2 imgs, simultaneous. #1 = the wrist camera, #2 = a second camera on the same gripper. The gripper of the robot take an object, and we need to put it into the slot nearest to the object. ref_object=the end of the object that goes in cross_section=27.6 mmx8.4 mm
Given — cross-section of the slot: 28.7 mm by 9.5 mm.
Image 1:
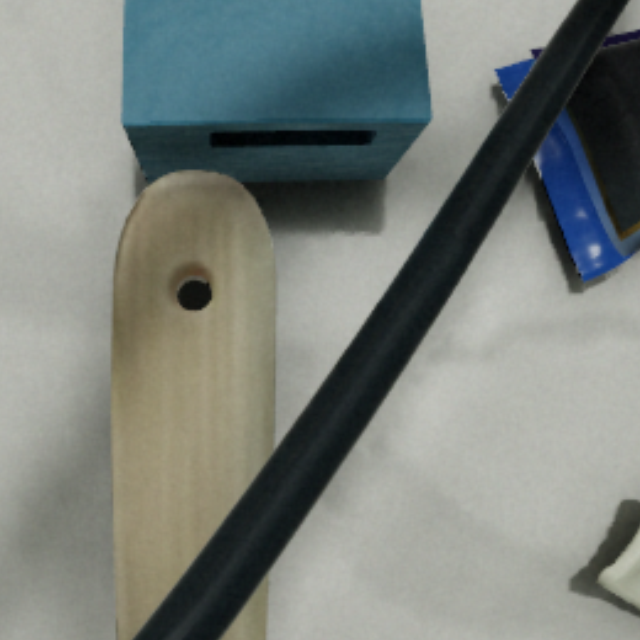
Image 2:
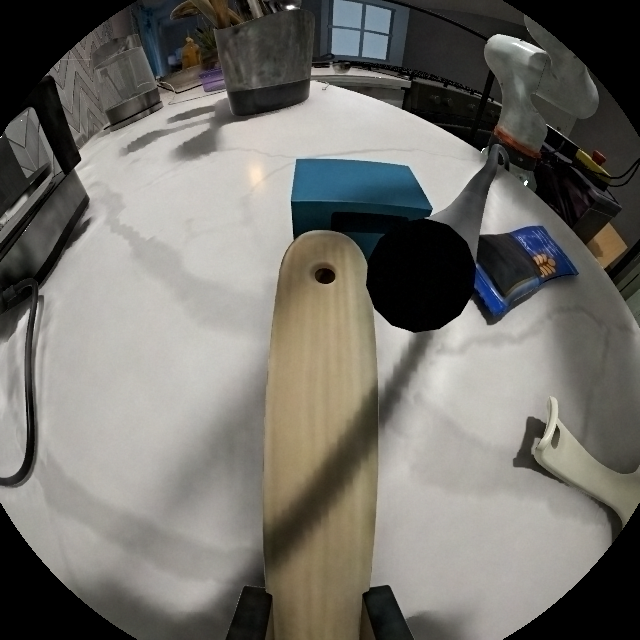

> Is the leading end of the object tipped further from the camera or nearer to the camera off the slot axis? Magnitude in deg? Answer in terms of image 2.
0°
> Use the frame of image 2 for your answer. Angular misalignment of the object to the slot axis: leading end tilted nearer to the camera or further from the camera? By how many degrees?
0°
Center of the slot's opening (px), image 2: (370, 223)
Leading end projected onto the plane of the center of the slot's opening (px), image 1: (198, 144)
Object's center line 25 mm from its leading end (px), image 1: (193, 317)
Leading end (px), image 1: (198, 173)
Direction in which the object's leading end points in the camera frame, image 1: [0.03, -0.99, 0.14]
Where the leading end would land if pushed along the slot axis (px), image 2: (325, 227)
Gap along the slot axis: 5 mm
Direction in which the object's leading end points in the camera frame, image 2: [0.04, -0.88, 0.47]
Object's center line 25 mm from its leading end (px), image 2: (323, 295)
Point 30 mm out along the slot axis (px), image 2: (384, 289)
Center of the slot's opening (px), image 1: (292, 138)
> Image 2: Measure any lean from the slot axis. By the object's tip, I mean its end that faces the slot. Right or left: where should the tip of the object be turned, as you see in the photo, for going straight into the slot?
left
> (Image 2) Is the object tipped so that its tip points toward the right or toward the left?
Its tip points toward the right.
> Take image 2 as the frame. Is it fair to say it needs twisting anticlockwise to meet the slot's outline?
Yes
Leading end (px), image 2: (325, 236)
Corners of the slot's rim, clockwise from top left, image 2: (331, 211), (409, 216), (403, 235), (330, 231)
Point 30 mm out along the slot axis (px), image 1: (298, 313)
